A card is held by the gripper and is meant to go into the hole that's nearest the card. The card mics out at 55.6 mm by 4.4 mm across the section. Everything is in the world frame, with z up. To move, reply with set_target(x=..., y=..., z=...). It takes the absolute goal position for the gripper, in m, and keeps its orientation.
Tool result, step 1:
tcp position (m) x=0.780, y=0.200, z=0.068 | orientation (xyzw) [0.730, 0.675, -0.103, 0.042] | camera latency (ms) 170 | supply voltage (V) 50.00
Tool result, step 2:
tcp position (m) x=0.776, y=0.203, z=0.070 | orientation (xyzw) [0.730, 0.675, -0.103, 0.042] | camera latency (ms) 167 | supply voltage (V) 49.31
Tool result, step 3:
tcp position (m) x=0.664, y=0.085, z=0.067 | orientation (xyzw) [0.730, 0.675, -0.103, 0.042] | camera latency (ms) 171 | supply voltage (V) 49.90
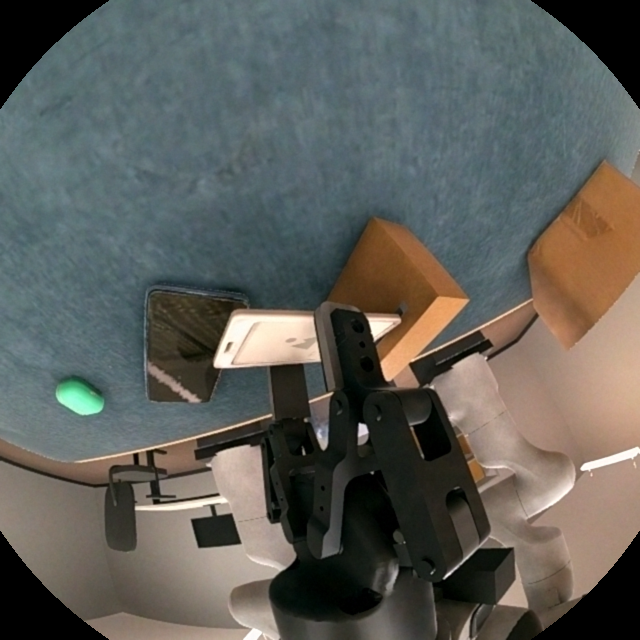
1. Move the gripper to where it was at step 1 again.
set_target(x=0.780, y=0.200, z=0.068)
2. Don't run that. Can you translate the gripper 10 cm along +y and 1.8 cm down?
set_target(x=0.664, y=0.185, z=0.049)
